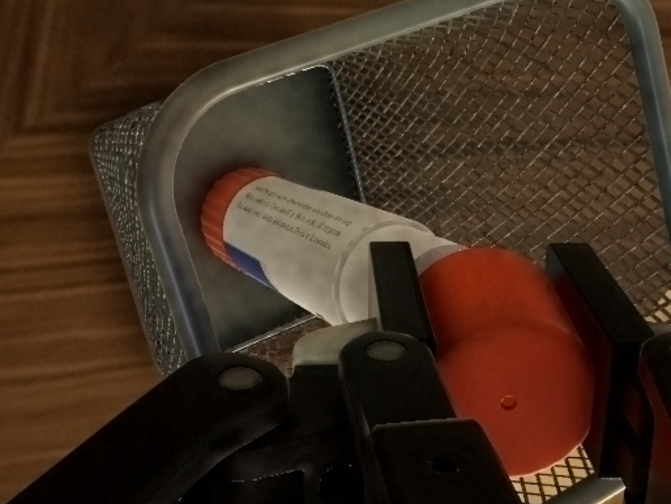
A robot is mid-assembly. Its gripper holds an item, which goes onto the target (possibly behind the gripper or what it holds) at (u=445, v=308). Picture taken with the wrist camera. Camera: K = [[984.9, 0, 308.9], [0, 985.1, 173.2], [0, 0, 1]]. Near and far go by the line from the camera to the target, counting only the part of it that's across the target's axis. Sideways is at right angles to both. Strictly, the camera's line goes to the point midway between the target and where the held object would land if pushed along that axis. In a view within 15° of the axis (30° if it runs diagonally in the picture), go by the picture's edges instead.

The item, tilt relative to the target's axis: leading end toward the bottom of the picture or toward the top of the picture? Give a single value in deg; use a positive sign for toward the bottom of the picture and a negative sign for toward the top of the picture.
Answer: -21
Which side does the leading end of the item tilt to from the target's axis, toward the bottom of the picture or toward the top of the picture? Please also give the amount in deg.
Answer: 21° up
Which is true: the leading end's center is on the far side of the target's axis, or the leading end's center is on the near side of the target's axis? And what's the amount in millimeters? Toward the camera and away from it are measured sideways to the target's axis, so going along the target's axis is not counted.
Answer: 0.4 mm to the near side
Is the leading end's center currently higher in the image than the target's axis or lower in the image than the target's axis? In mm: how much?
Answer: 0.5 mm higher
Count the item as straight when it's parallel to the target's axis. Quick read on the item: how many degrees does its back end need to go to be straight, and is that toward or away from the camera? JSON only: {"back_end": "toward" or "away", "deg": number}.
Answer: {"back_end": "away", "deg": 18}
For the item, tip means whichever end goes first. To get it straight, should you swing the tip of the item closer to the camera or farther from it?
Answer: closer
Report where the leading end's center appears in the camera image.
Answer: [479, 320]
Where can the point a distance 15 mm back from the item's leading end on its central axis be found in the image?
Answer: [495, 365]
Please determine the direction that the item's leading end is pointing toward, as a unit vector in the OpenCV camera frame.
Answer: [0.00, -0.32, 0.95]
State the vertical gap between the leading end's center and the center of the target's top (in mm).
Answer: 10.6
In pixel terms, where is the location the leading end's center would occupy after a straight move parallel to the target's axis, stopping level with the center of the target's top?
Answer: [445, 304]
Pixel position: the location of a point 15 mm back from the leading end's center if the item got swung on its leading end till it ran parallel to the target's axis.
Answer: [535, 345]
